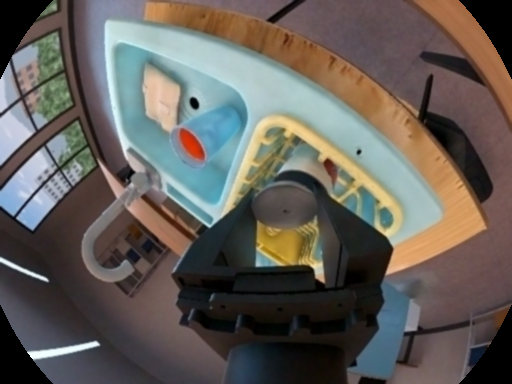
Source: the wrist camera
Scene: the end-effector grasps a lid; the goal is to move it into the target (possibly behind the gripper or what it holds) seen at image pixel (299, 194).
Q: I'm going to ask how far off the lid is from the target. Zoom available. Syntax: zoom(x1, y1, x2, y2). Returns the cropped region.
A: zoom(220, 130, 330, 240)
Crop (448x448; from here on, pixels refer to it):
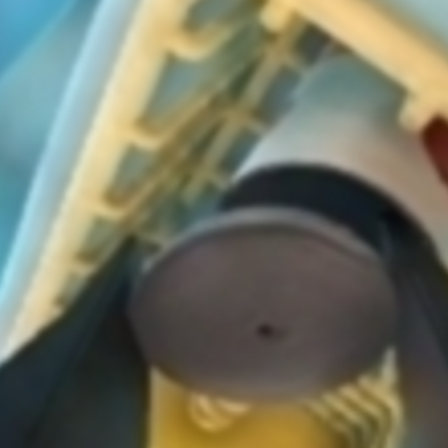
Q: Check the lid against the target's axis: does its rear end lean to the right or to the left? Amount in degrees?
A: Right, 23°
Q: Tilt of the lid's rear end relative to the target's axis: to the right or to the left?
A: Right
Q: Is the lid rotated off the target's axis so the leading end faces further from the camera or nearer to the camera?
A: Further
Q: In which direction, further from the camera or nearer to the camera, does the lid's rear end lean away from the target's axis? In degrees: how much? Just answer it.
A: Nearer, 8°
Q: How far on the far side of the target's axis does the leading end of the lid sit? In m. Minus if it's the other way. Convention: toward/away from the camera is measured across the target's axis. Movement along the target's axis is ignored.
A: 0.0025
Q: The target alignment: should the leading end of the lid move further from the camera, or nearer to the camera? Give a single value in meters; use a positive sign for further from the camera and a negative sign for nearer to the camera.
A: -0.0025
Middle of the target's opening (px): [325, 261]
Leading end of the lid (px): [264, 296]
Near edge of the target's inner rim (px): [369, 183]
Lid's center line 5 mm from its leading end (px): [265, 317]
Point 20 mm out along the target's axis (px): [284, 341]
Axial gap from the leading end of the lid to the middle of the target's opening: 0.0117 m
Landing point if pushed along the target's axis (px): [289, 252]
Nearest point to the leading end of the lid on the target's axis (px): [302, 306]
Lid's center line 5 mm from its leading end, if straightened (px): [253, 316]
